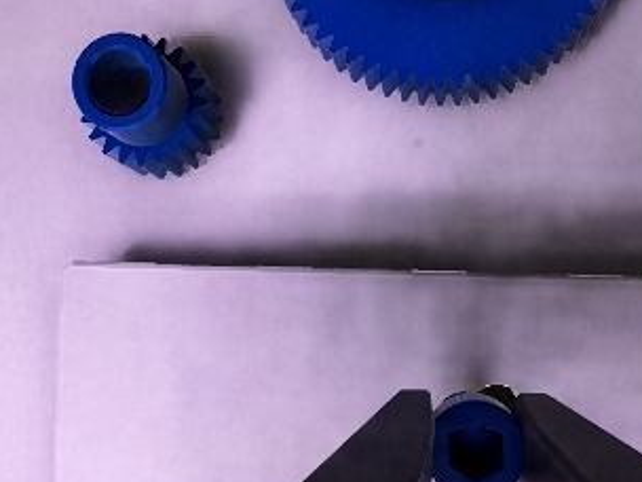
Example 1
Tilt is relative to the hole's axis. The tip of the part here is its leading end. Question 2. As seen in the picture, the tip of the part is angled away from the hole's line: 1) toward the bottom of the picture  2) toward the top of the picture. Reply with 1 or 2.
2
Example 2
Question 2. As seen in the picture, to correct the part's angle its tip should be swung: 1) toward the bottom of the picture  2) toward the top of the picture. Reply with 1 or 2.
1
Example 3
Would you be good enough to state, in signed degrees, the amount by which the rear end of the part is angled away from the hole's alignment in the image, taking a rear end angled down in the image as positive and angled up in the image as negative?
+3°
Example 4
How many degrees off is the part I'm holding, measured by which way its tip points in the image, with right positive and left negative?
-2°
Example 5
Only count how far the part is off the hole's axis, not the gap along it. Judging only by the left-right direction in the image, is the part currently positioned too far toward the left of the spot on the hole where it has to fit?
Yes
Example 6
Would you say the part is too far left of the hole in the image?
Yes
